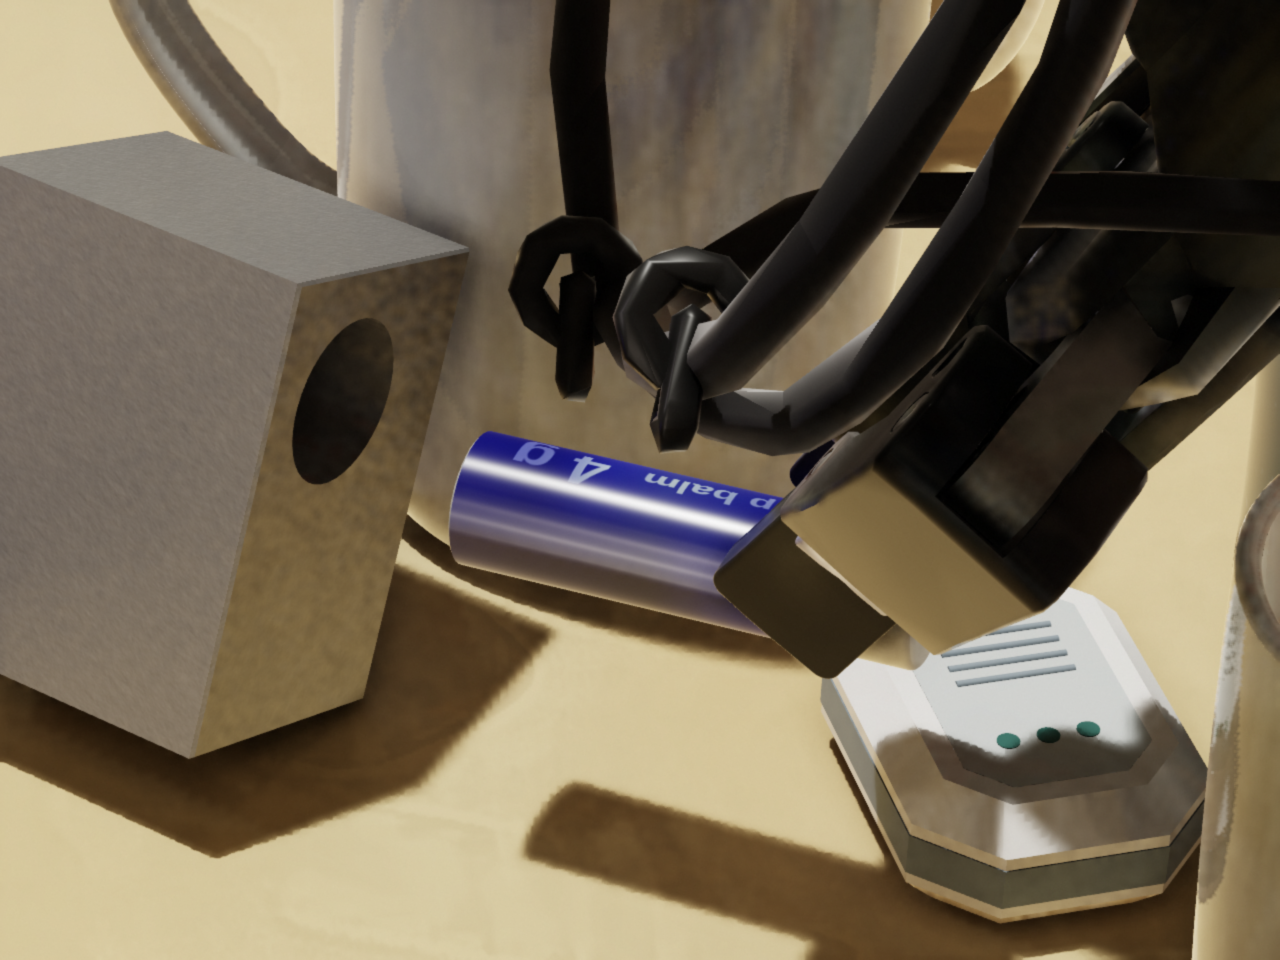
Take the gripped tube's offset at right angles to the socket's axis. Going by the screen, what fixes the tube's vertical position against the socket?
Bring it higher
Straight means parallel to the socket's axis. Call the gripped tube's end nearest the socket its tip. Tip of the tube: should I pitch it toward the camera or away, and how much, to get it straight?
Away, 6.6°
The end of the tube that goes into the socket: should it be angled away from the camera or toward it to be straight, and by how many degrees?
Away from the camera, 6.6°
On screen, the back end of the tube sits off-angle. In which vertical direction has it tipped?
Up
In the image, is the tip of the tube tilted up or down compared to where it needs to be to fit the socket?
down
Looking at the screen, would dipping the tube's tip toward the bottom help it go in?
No
